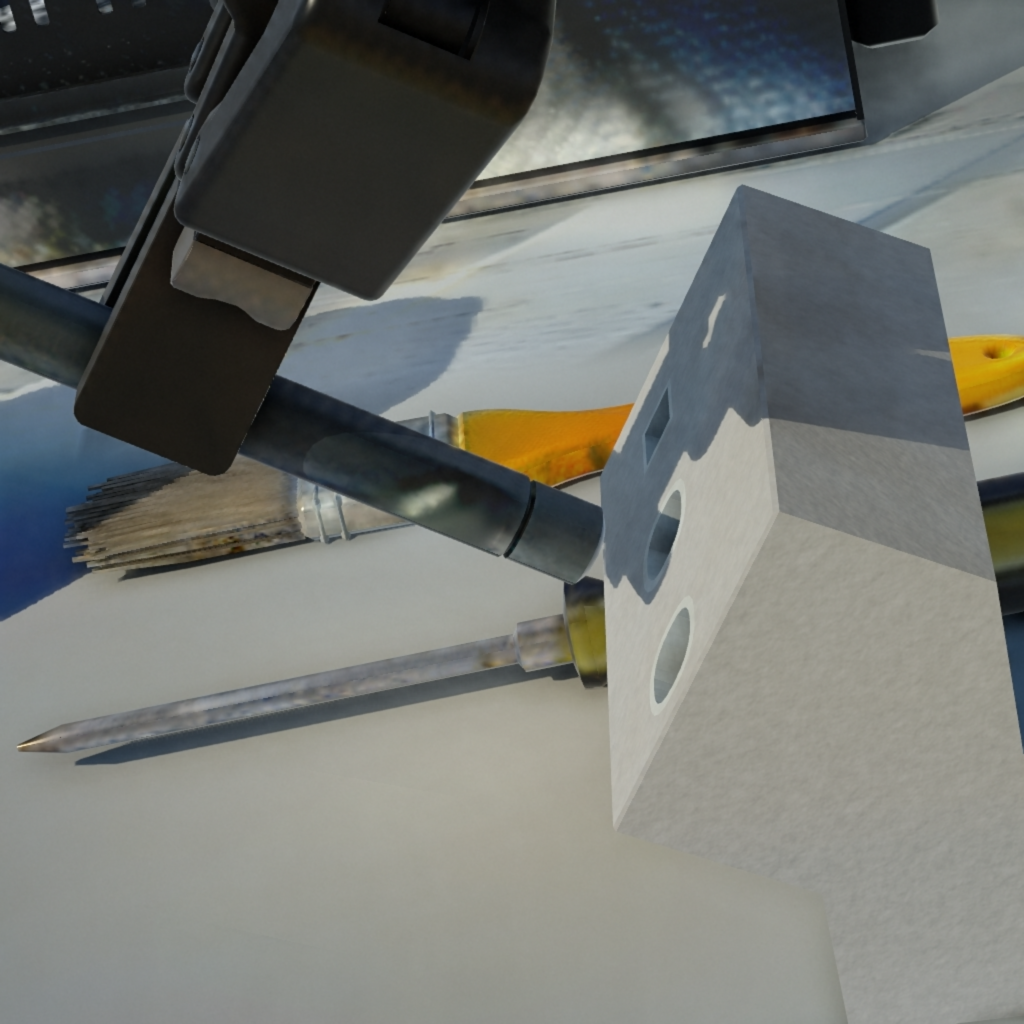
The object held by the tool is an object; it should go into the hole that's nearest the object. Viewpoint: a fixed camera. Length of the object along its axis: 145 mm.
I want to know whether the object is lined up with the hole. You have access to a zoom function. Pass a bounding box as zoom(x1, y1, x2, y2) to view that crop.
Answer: zoom(290, 380, 720, 810)
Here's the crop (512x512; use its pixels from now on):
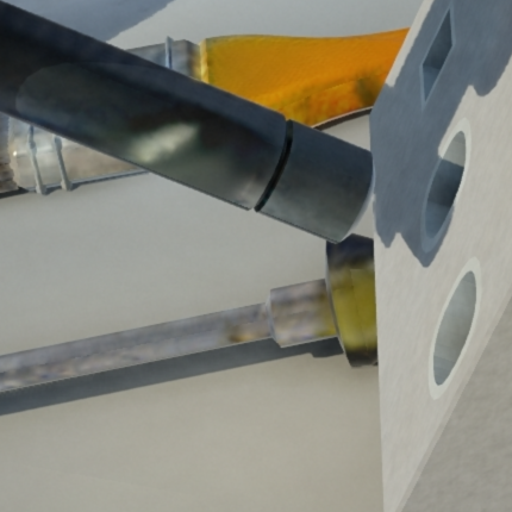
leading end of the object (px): [360, 200]
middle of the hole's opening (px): [445, 185]
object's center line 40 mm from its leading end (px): [42, 73]
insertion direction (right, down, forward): [0.93, 0.30, 0.20]
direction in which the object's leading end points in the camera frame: [0.90, 0.36, 0.23]
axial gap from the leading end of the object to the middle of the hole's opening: 11 mm
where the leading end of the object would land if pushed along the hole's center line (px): [449, 228]
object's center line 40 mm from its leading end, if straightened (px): [32, 95]
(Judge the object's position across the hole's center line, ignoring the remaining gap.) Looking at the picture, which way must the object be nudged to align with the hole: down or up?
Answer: Up
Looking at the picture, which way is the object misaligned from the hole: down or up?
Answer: Down
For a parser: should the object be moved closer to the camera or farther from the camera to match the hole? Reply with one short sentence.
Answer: It should be moved farther from the camera.
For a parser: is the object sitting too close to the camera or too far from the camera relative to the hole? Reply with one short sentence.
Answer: It is too close to the camera.
